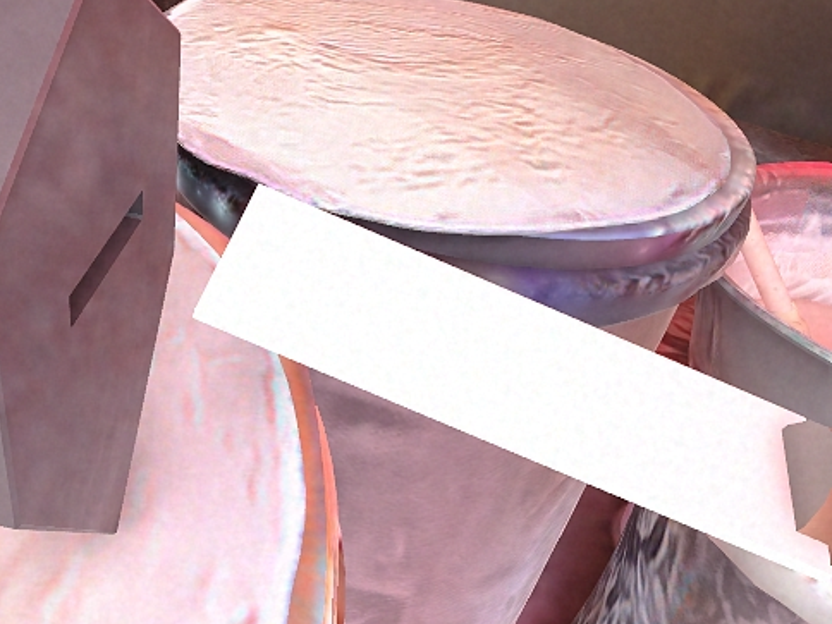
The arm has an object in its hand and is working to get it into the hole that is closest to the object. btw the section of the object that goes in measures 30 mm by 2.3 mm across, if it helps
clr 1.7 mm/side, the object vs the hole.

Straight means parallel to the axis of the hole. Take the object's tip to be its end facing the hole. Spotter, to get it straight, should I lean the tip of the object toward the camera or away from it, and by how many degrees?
Away from the camera, 6°
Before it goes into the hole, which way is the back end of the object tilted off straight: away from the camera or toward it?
The back end is tilted 6° away from the camera.
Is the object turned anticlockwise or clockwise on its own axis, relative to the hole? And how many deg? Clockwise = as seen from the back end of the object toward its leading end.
Anticlockwise, 9°
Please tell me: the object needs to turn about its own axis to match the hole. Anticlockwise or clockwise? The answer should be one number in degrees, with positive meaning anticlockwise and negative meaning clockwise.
-9
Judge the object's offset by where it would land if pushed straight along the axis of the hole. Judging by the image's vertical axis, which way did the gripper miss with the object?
Up
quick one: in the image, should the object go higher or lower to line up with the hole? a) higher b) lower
b
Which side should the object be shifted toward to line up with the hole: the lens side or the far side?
the far side
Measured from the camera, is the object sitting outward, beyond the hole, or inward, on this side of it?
Inward
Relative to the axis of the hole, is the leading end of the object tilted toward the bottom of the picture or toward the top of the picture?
Up
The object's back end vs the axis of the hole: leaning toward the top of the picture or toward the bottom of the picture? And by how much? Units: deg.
Down, 12°
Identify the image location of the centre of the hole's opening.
(109, 253)
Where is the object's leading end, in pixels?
(228, 245)
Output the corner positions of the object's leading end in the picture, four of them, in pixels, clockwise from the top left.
(259, 182), (256, 192), (191, 318), (195, 308)
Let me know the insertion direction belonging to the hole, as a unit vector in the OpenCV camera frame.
[-0.98, -0.21, 0.07]
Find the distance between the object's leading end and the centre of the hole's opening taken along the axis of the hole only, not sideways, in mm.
19.7 mm
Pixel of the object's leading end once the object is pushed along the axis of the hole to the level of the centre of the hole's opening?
(97, 219)
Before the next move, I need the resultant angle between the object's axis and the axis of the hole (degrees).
14°
